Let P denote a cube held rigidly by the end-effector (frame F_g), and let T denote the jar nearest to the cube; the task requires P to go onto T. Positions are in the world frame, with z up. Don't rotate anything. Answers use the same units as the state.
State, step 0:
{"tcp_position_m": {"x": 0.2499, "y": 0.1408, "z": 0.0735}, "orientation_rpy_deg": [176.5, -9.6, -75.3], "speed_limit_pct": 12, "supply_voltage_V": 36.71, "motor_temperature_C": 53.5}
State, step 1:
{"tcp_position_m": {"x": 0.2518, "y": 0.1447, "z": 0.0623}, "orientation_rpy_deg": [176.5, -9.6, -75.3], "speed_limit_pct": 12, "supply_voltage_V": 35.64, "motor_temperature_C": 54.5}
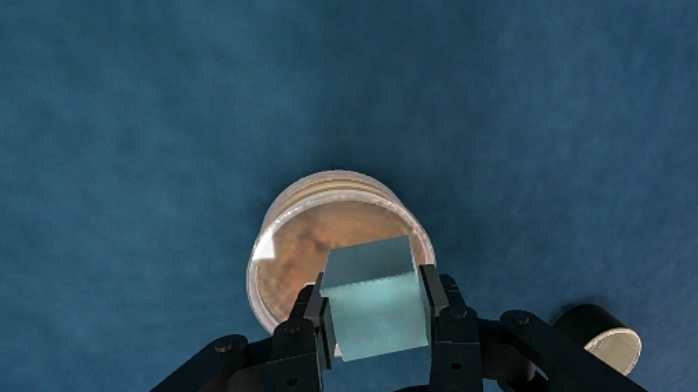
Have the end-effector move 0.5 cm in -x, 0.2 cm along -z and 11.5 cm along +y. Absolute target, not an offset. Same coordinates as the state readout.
{"x": 0.2468, "y": 0.2597, "z": 0.0603}
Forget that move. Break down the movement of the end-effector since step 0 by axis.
{"x": 0.0019, "y": 0.0039, "z": -0.0112}
